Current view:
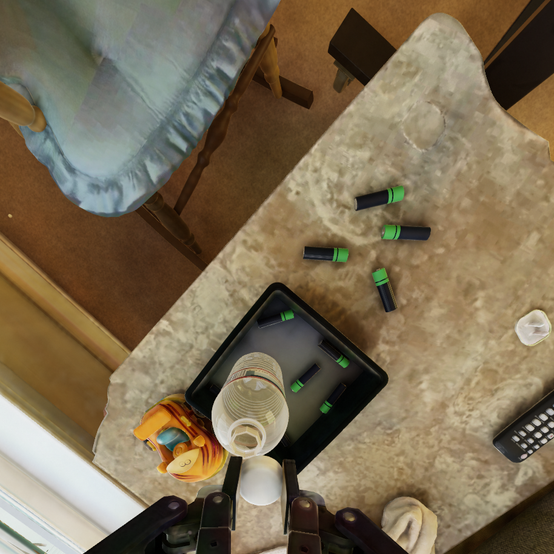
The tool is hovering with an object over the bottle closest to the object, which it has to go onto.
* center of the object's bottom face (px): (261, 475)
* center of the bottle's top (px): (245, 445)
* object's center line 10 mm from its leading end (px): (260, 485)
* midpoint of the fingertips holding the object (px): (261, 472)
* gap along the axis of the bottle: 30.9 mm
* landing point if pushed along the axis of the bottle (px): (262, 450)
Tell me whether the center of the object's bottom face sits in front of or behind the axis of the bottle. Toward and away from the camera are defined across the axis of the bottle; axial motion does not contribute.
behind
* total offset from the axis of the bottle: 12.2 mm
